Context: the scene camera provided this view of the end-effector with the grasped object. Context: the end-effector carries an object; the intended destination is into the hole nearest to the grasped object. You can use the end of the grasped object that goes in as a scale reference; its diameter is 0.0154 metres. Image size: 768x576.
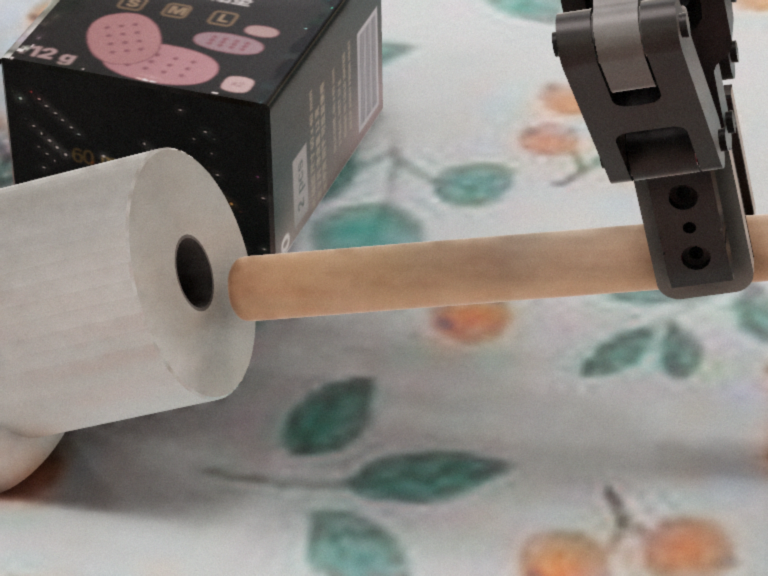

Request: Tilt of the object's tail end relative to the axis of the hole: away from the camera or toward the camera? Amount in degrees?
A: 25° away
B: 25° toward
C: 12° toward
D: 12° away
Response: D
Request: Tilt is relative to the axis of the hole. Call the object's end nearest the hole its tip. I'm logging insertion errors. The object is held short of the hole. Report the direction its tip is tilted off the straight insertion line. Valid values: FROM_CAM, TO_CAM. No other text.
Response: TO_CAM
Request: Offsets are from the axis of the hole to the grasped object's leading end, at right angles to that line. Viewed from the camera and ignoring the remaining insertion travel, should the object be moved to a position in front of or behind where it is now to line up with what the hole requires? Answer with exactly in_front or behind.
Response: in_front
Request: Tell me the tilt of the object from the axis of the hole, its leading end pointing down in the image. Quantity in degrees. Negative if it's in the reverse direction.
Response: -8
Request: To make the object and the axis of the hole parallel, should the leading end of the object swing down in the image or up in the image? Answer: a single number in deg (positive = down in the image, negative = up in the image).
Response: 8
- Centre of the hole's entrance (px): (194, 272)
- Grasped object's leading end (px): (229, 290)
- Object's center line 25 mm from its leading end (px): (332, 282)
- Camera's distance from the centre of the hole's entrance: 70.5 cm
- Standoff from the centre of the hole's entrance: 3.4 mm
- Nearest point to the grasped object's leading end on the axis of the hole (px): (207, 269)
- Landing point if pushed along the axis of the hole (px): (216, 293)
